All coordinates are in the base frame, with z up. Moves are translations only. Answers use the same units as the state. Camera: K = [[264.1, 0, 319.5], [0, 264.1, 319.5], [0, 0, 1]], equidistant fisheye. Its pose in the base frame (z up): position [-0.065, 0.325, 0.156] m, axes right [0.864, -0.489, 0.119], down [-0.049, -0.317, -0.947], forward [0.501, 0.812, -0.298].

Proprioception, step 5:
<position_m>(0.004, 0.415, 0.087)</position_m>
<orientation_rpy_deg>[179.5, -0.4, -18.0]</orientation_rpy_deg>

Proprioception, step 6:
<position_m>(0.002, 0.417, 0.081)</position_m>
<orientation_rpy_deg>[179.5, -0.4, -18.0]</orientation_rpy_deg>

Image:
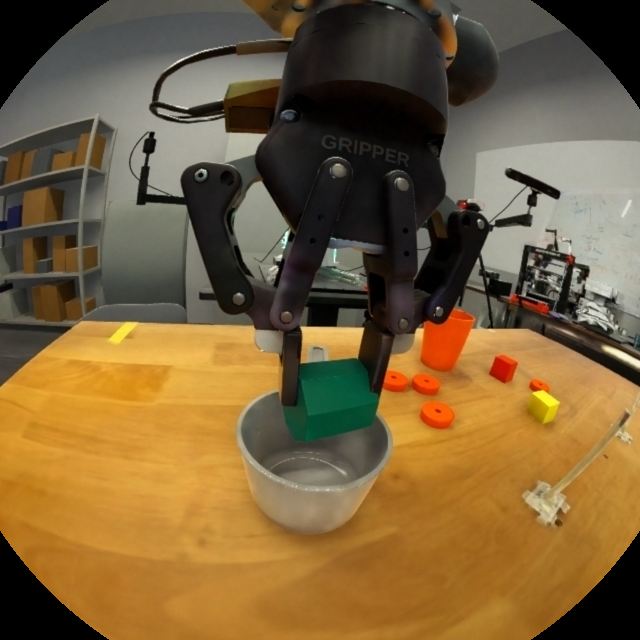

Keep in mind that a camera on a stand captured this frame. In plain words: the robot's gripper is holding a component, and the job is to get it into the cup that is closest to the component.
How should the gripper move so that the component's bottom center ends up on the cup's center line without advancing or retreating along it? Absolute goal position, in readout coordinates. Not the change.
(-0.001, 0.418, 0.081)

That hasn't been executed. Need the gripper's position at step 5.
(0.004, 0.415, 0.087)

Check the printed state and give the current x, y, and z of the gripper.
(0.002, 0.417, 0.081)

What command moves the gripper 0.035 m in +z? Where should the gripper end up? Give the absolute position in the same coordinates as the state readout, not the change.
(0.002, 0.417, 0.116)

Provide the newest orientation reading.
[179.5, -0.4, -18.0]
